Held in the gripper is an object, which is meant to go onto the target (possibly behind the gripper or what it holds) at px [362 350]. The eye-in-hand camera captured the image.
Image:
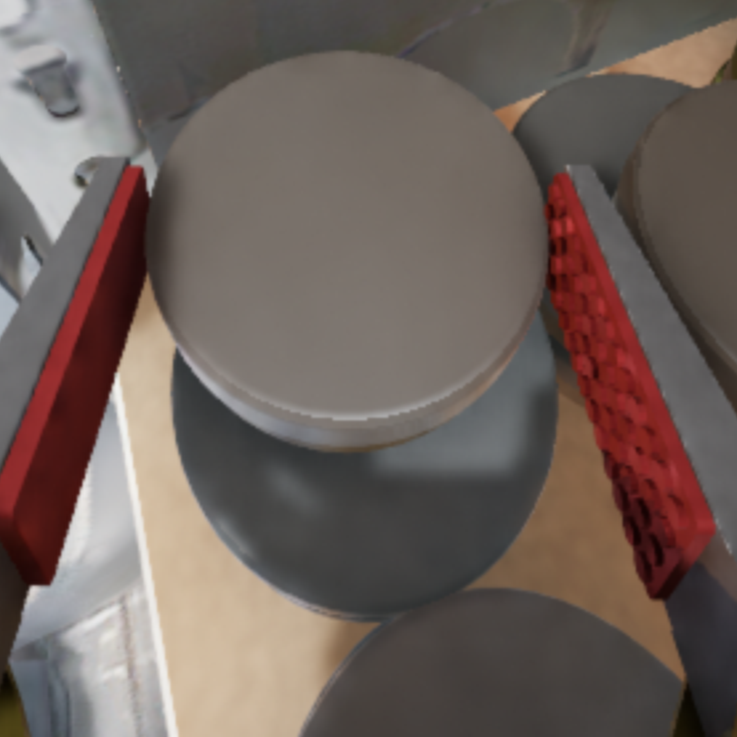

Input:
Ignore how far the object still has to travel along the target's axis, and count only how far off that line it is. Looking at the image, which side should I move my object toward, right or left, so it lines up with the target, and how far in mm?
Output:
Right, 4.3 mm
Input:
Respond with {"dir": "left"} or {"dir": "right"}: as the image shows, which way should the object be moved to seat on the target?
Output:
{"dir": "right"}
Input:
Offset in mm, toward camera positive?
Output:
-19.7 mm
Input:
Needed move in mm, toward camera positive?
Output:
19.7 mm
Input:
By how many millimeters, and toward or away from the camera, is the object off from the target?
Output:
19.7 mm away from the camera.
